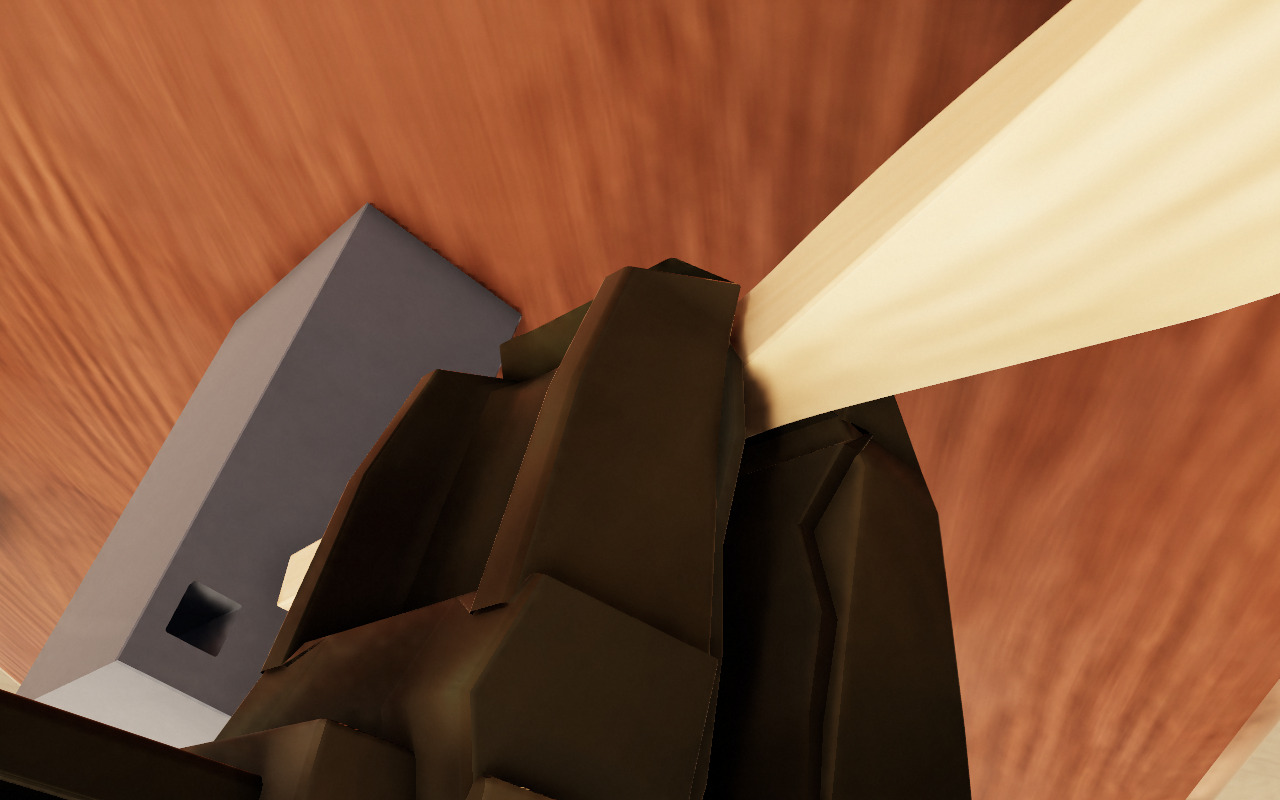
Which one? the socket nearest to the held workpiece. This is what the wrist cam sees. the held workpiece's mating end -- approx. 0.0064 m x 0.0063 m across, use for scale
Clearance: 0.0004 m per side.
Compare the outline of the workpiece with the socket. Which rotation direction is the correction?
Clockwise
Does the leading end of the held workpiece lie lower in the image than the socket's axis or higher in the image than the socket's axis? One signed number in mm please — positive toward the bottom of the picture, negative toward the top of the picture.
+2
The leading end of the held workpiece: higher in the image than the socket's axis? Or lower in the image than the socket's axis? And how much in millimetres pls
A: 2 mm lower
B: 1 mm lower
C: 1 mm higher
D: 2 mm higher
A
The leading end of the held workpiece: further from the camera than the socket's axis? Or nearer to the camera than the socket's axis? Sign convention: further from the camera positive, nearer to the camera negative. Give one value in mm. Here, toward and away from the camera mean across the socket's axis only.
0
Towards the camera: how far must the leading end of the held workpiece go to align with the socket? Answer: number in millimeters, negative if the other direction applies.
0
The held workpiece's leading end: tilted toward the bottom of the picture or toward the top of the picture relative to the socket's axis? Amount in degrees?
down, 1 degree
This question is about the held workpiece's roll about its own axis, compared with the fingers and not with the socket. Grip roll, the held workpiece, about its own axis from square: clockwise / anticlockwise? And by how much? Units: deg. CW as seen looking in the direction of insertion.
anticlockwise, 2 degrees
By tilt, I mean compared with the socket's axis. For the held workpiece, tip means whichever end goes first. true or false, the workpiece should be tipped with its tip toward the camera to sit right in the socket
false
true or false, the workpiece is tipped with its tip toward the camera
true
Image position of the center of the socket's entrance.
(204, 618)
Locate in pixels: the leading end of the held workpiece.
(309, 590)
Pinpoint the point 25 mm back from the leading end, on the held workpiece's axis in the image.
(432, 530)
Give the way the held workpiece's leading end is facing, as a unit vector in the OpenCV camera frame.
[-0.64, 0.32, 0.70]
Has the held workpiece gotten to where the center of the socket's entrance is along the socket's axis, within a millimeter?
no
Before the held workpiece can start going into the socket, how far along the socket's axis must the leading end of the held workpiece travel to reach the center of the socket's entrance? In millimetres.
27 mm
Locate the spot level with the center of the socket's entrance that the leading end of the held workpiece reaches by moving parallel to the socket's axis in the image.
(213, 633)
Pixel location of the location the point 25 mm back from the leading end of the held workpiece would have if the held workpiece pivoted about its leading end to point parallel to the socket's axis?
(427, 537)
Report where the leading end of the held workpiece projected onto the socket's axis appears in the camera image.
(298, 573)
